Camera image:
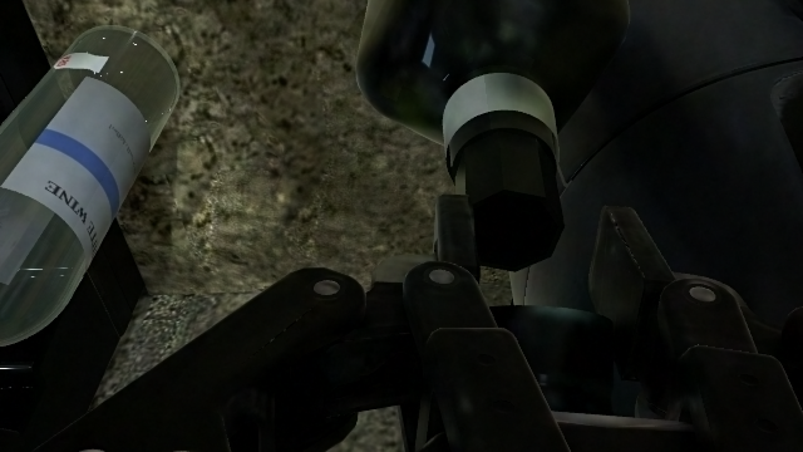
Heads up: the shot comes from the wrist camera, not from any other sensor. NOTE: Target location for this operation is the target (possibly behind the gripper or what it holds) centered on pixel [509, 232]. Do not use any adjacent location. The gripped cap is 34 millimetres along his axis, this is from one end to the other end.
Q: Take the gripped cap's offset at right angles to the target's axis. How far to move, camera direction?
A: 1.6 mm away from the camera.
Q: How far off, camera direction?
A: 1.6 mm too close to the camera.
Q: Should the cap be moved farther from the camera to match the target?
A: Yes
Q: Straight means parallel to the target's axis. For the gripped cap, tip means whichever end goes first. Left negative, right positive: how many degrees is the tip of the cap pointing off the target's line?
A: 8°
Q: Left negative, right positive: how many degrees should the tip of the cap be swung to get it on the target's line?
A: -8°
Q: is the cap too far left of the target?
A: no
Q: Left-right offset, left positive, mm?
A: -3.5 mm
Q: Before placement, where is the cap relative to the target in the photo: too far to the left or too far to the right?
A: It's too far to the right.
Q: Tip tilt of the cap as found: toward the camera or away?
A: As found, the tip is tilted 32° toward the camera.
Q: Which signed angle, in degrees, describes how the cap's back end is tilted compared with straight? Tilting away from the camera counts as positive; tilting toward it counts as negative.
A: +32°
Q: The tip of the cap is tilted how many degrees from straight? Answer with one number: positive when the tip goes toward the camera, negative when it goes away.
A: +32°
